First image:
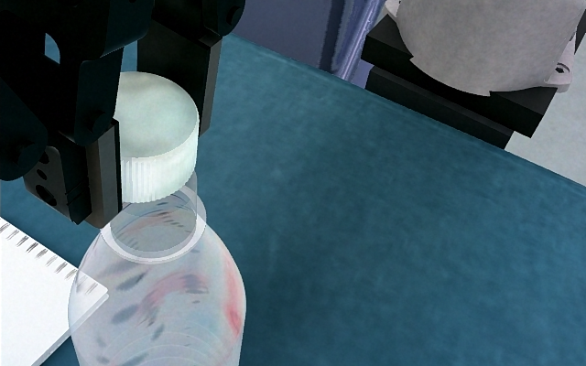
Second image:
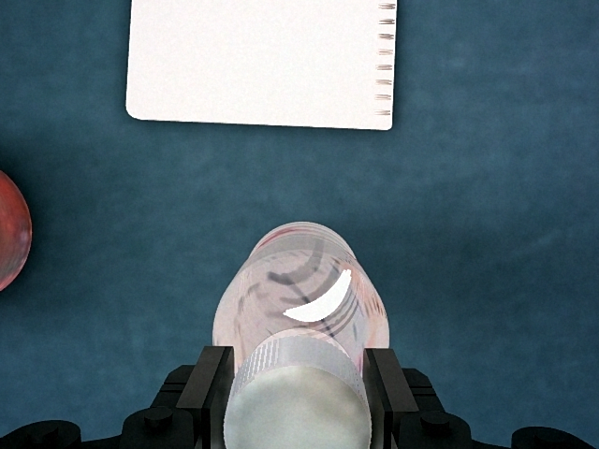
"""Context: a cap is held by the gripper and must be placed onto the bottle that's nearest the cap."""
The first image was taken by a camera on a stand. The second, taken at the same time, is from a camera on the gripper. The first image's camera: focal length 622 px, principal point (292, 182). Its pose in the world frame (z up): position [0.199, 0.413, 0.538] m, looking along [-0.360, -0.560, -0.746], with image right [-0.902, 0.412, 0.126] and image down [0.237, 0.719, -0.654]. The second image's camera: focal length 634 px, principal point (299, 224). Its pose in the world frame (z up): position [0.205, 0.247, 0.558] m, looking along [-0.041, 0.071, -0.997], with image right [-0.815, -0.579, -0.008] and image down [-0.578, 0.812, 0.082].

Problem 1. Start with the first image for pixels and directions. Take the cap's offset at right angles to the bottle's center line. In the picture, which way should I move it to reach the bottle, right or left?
right
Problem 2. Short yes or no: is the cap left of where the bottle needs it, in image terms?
Yes
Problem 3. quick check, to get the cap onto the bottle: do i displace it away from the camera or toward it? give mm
toward the camera, 3 mm
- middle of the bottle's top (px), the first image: (153, 216)
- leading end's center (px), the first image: (136, 156)
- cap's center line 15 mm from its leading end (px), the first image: (136, 118)
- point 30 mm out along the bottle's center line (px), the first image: (148, 148)
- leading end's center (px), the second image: (298, 399)
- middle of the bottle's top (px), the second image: (299, 384)
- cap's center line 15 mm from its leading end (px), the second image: (297, 428)
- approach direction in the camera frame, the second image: [0.01, -0.08, 1.00]
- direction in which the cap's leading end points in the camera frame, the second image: [0.01, -0.15, 0.99]
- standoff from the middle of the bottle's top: 24 mm
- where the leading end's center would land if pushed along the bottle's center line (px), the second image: (299, 369)
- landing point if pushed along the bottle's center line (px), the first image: (141, 210)
